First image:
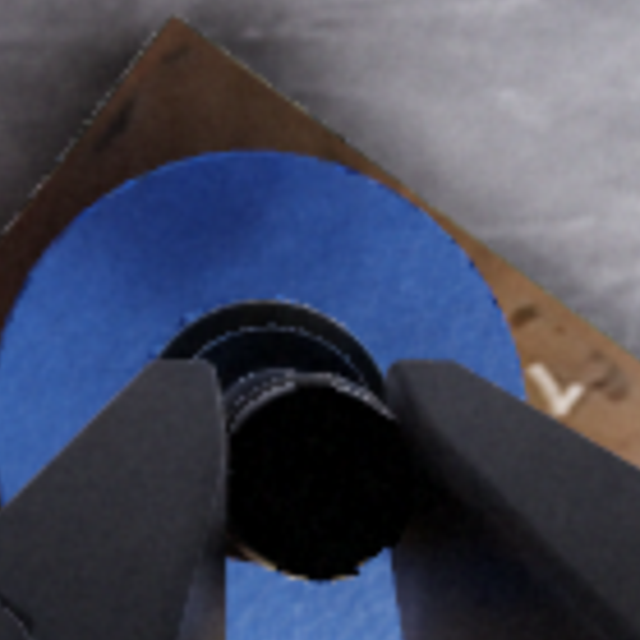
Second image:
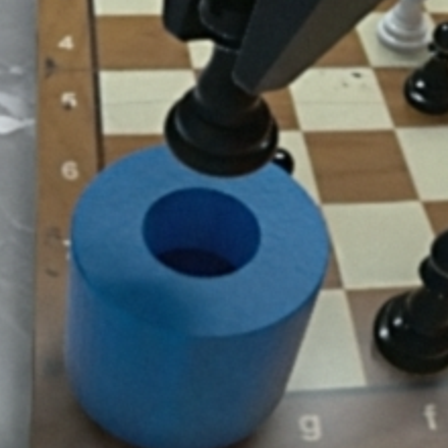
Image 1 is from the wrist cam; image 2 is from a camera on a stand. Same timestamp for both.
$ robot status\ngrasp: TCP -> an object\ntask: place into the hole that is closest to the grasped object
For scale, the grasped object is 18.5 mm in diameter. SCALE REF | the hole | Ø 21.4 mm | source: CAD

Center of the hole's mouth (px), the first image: [257, 420]
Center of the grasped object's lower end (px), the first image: [262, 427]
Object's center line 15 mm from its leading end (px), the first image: [289, 453]
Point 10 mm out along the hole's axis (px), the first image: [270, 432]
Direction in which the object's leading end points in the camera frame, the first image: [0.04, 0.11, 0.99]
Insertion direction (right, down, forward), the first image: [0.04, 0.11, 0.99]
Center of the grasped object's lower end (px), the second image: [220, 140]
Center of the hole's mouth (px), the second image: [201, 230]
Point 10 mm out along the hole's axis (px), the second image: [208, 191]
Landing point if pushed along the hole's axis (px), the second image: [202, 243]
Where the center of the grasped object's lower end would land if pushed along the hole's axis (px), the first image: [229, 397]
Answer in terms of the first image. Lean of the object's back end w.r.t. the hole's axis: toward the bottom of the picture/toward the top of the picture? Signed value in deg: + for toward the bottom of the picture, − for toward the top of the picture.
0
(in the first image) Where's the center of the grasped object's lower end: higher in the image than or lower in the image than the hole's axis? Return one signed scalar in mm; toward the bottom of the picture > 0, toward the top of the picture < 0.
-2
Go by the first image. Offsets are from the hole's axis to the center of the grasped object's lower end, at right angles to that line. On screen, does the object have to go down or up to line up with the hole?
Down
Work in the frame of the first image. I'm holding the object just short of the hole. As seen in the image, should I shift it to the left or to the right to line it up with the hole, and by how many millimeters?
To the right, 2 mm
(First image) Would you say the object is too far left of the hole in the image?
Yes
